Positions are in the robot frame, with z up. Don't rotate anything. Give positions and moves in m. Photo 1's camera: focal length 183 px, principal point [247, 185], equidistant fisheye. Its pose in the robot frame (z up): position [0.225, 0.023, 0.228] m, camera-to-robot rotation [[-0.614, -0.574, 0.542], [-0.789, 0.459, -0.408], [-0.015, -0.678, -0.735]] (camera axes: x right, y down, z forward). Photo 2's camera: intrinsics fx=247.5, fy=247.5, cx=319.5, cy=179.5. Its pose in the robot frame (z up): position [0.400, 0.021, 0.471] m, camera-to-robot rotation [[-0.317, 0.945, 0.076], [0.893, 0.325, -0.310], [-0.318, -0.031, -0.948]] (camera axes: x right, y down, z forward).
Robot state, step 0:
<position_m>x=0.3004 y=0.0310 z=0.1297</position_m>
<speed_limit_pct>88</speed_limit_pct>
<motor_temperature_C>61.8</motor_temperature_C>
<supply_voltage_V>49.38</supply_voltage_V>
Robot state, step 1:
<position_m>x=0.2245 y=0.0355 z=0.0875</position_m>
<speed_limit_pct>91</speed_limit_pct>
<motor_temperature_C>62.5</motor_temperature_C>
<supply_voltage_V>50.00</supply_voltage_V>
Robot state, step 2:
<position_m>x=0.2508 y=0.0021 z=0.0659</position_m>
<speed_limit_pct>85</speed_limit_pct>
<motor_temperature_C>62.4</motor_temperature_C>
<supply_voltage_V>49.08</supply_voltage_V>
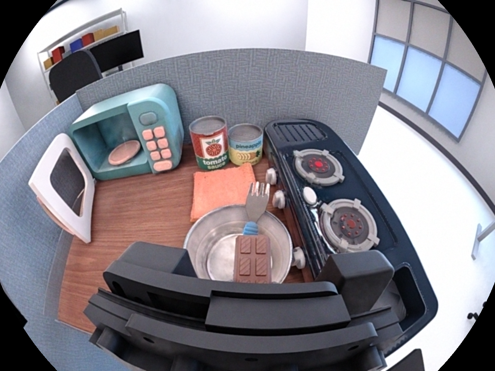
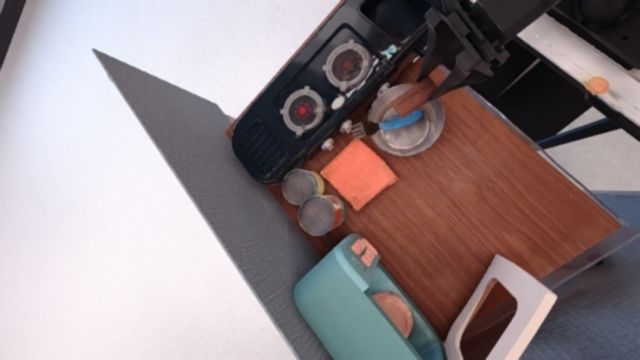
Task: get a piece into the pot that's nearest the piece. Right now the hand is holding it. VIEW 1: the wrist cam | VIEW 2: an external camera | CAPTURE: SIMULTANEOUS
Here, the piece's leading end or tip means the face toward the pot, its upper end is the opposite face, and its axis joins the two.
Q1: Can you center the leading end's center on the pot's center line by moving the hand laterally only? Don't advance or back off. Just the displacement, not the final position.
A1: x=0.0322 y=-0.0049 z=0.0000
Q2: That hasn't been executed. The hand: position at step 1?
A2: x=0.2245 y=0.0355 z=0.0875
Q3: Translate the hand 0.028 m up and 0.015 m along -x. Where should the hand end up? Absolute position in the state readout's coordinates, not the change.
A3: x=0.2358 y=0.0021 z=0.0939
